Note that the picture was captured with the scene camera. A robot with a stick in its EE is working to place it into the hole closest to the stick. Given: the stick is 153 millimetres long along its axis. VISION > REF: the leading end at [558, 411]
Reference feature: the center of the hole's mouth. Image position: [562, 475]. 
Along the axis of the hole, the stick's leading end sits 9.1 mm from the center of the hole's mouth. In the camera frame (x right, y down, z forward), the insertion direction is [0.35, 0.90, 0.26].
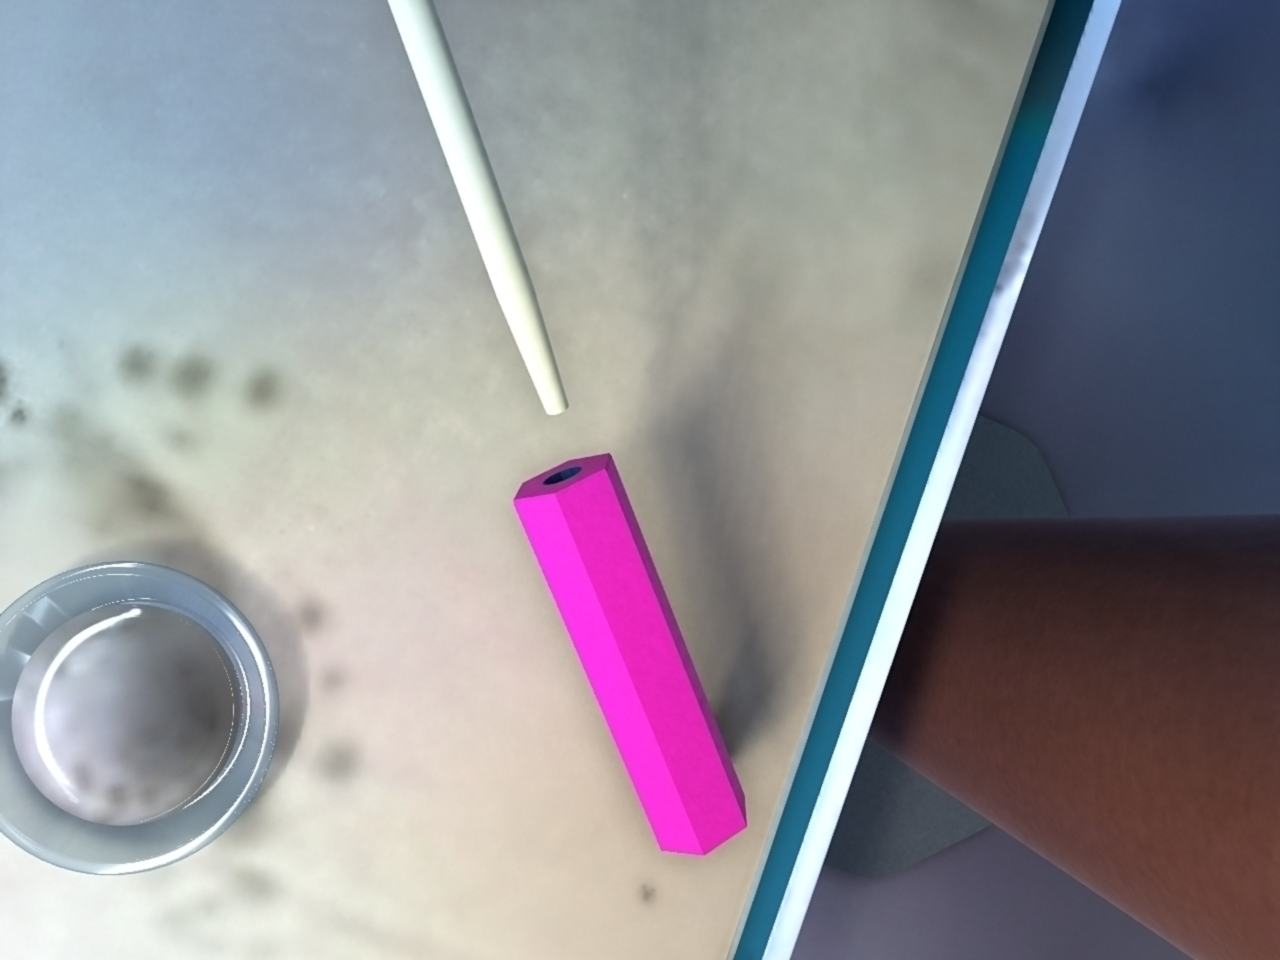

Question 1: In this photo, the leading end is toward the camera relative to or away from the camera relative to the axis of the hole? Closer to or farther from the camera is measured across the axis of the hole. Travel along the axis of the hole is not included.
Toward
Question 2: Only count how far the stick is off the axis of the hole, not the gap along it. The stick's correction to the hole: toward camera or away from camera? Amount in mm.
Away from camera, 2 mm.
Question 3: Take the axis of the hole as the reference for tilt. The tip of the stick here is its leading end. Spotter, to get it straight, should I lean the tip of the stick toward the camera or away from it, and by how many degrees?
Toward the camera, 15°
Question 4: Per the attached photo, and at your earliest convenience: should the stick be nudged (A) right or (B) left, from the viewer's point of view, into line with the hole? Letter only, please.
B
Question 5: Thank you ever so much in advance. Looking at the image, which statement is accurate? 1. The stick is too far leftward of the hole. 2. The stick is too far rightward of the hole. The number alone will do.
2
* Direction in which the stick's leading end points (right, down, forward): [0.27, 0.82, 0.50]
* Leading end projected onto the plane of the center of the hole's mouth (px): [582, 471]
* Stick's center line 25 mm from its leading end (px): [496, 239]
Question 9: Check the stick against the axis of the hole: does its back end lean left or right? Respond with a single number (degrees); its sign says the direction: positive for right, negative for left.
2
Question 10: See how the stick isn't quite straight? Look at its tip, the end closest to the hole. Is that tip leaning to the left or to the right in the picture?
Left
